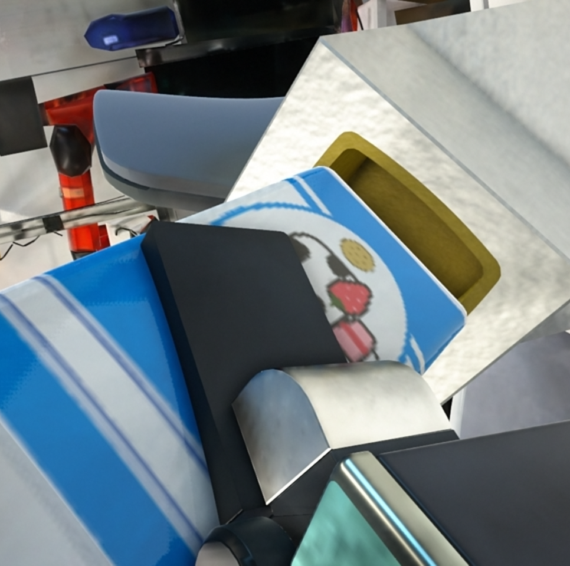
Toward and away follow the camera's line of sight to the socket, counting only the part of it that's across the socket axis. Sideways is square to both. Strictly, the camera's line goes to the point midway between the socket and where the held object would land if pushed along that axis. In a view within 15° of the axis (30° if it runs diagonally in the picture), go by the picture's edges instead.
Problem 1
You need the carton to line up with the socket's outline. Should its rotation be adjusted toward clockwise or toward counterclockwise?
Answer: It should be adjusted toward counterclockwise.
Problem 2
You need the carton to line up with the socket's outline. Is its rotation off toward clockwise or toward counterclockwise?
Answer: It's off toward clockwise.
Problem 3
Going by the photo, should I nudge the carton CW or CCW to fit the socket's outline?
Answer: Nudge it 2° CCW.
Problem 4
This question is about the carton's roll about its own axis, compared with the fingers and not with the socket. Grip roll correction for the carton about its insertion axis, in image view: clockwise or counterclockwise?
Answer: counterclockwise
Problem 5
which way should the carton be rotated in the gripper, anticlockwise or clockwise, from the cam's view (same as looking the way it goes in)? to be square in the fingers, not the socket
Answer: anticlockwise
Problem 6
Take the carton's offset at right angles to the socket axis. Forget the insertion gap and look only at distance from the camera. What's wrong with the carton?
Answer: Too close to the camera.
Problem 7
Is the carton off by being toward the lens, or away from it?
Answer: Toward the lens, 5.3 mm.
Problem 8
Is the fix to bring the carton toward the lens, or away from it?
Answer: Away from the lens, 5.3 mm.
